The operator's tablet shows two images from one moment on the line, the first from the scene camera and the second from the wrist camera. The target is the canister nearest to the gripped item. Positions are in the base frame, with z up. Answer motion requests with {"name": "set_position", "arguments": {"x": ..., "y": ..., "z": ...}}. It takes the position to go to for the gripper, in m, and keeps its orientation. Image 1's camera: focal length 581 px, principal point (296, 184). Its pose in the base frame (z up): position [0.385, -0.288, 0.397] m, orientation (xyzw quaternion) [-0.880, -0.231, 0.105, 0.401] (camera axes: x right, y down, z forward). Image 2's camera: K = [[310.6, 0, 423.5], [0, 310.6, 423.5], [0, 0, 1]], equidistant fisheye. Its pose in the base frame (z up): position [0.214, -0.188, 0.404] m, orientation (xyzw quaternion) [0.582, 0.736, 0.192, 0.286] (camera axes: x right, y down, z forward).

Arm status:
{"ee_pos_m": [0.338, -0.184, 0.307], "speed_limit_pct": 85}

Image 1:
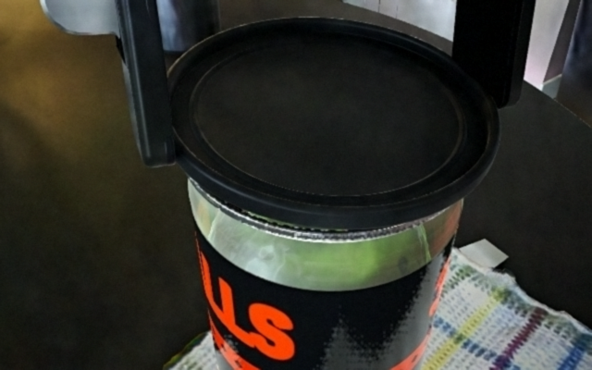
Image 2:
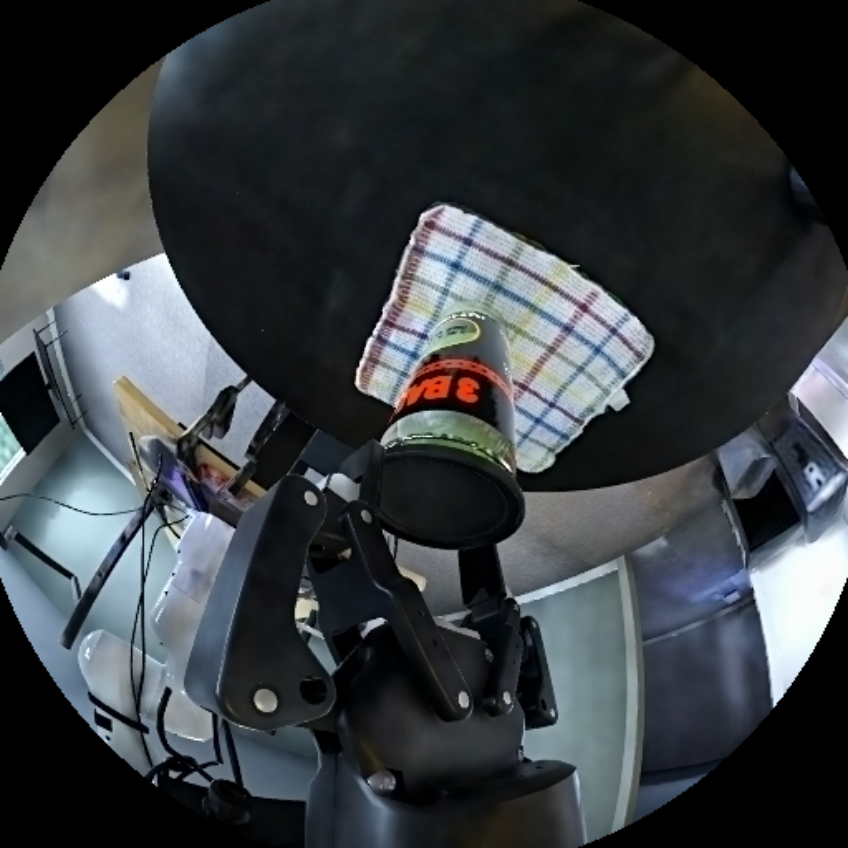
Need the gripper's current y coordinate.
-0.184

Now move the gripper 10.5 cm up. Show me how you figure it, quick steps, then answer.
Now at [0.338, -0.184, 0.307]
Move by [0.000, 0.000, 0.105]
x: 0.338 + 0.000 = 0.338
y: -0.184 + 0.000 = -0.184
z: 0.307 + 0.105 = 0.412
So: {"name": "set_position", "arguments": {"x": 0.338, "y": -0.184, "z": 0.412}}
